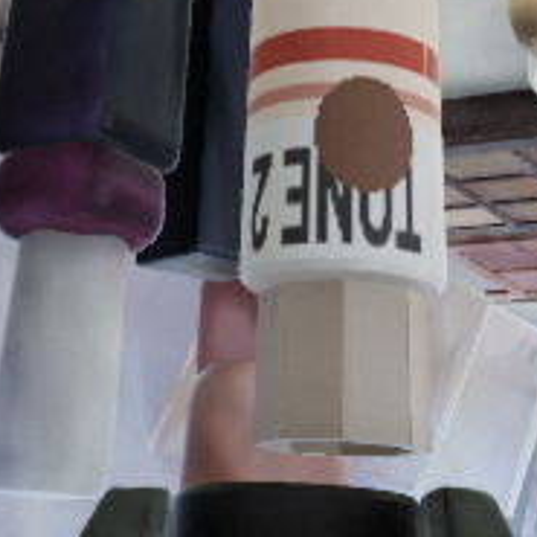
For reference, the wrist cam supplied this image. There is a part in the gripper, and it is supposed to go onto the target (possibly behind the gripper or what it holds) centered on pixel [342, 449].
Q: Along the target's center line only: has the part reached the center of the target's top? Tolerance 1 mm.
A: no
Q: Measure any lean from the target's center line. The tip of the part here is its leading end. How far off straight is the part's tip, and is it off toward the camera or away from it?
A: 2°, away from the camera
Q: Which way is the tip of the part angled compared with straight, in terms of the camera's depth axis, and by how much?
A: Away from the camera, 2°
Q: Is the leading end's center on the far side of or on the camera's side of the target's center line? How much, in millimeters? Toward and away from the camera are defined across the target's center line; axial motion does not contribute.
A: Unclear from this view: probably between 13.0 mm to the camera's side and 2.0 mm to the camera's side. I'd look again from closer, or from another side.
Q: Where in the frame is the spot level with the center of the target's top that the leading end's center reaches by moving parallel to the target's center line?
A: [299, 438]
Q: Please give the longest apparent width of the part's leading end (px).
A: 250 px
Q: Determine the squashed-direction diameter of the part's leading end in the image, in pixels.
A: 25 px
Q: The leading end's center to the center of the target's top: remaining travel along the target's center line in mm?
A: 4.0 mm
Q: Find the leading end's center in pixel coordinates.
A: [298, 495]
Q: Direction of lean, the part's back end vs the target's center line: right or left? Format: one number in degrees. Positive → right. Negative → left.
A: 1
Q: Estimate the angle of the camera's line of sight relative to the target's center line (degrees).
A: 85°
